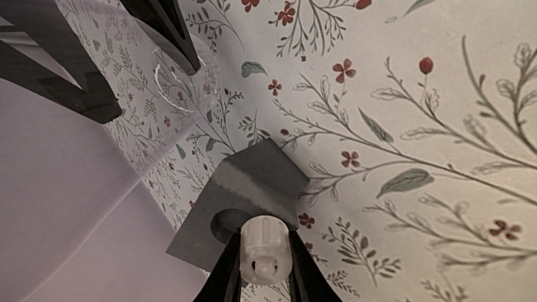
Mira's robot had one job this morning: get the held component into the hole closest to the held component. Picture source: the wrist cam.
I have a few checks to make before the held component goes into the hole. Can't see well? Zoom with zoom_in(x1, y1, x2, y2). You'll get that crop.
zoom_in(180, 132, 350, 302)
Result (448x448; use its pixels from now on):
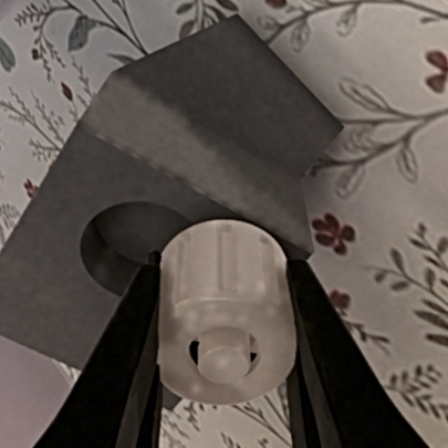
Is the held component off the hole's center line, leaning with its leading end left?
Yes
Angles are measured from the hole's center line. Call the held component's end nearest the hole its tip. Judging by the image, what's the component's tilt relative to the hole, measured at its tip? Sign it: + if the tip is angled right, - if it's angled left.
-2.9°
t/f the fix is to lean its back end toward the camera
false
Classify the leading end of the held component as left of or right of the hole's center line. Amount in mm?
18.1 mm right
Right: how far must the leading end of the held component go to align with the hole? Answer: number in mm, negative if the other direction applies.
-18.1
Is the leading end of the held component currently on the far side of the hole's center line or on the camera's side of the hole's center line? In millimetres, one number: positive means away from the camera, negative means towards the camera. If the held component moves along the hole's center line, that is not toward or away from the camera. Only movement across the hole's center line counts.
-3.4
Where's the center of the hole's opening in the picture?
(143, 253)
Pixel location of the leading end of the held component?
(222, 273)
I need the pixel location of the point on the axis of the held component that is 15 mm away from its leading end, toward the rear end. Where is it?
(223, 335)
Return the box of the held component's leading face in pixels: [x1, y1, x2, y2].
[156, 219, 287, 323]
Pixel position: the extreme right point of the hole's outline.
(205, 262)
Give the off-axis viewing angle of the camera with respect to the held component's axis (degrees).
44.0
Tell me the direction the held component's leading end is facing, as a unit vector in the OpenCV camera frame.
[-0.04, -0.32, 0.95]
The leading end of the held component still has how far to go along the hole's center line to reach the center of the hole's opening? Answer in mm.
6.1 mm
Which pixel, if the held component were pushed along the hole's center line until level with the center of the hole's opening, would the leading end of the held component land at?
(223, 253)
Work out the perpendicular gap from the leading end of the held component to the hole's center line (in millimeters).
18.5
